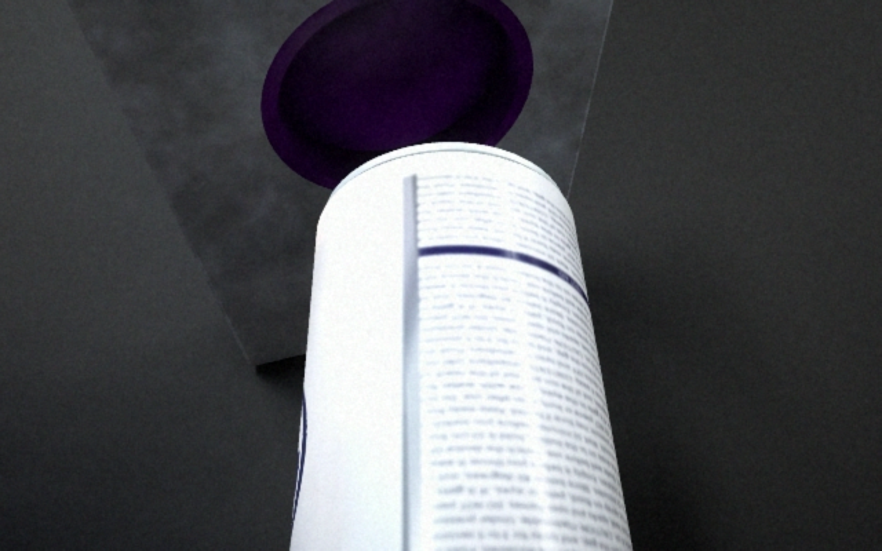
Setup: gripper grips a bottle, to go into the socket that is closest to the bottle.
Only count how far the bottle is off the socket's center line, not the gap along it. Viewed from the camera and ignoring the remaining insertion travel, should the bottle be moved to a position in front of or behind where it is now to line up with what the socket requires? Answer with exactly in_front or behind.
in_front
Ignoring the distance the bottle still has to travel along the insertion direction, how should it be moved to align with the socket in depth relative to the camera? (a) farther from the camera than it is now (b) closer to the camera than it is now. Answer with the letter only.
b
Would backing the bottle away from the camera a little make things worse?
Yes
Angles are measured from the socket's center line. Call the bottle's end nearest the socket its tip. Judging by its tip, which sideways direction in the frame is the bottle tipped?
Right
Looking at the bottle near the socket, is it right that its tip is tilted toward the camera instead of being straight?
No
